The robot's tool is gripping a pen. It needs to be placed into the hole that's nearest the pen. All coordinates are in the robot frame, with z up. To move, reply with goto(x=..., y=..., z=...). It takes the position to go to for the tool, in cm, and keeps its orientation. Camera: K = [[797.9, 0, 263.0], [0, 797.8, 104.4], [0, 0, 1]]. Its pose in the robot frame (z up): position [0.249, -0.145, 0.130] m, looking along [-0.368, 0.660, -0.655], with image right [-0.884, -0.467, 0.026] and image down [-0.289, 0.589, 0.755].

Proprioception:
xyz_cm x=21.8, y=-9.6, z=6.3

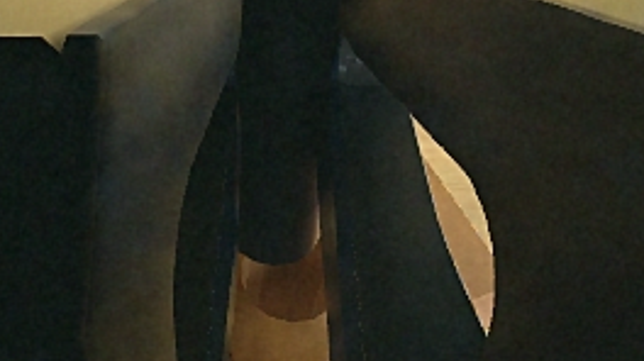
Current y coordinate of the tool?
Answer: -9.6 cm

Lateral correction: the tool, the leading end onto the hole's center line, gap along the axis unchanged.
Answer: goto(x=21.5, y=-9.7, z=6.5)
